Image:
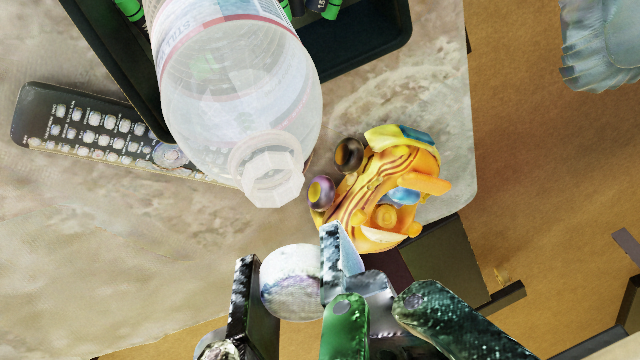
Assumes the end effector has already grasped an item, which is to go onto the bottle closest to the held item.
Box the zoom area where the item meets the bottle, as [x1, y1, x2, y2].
[200, 120, 410, 330]
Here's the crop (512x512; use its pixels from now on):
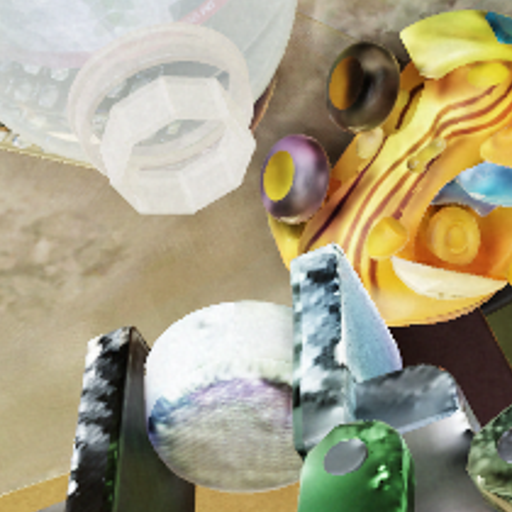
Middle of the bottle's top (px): (184, 164)
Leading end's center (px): (245, 372)
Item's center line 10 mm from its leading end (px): (247, 428)
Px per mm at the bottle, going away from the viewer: 4.7
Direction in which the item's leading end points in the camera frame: [-0.06, -0.61, 0.79]
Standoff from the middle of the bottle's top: 31.2 mm
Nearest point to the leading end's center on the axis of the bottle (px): (244, 329)
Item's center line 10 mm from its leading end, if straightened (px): (266, 432)
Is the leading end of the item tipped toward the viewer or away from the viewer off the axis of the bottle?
Away
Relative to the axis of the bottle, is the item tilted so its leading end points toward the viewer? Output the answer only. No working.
No
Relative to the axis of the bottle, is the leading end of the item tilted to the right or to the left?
Right
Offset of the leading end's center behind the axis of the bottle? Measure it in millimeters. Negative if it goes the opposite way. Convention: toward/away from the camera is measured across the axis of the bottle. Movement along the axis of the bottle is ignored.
9.1
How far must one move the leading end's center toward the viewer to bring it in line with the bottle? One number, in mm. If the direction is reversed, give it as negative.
9.1
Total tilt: 16 deg
